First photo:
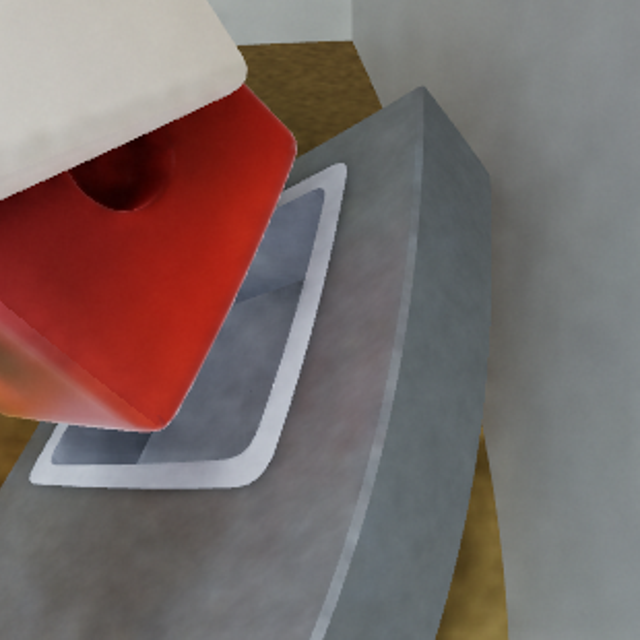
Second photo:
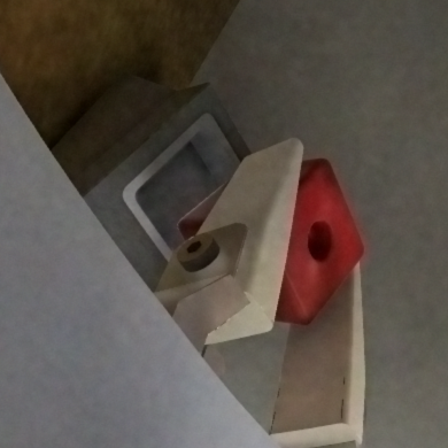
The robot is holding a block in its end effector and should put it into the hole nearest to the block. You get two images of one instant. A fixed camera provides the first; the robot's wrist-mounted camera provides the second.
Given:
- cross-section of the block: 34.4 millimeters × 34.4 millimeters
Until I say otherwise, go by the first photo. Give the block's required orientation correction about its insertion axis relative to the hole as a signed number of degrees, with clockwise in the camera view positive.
-7.6°
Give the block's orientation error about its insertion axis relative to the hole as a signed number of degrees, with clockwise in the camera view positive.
7.6°
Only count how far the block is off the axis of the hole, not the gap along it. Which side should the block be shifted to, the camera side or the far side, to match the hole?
The far side, 11 mm.
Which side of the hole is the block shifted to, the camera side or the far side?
The camera side, 11 mm.
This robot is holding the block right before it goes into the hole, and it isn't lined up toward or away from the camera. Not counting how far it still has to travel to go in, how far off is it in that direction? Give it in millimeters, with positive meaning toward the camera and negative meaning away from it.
+11 mm
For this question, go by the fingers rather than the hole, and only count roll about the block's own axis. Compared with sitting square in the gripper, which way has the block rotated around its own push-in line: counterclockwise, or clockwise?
It has rotated clockwise, by 7.6 degrees.
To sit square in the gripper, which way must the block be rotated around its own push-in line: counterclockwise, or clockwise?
It must be rotated counterclockwise, by 7.6 degrees.
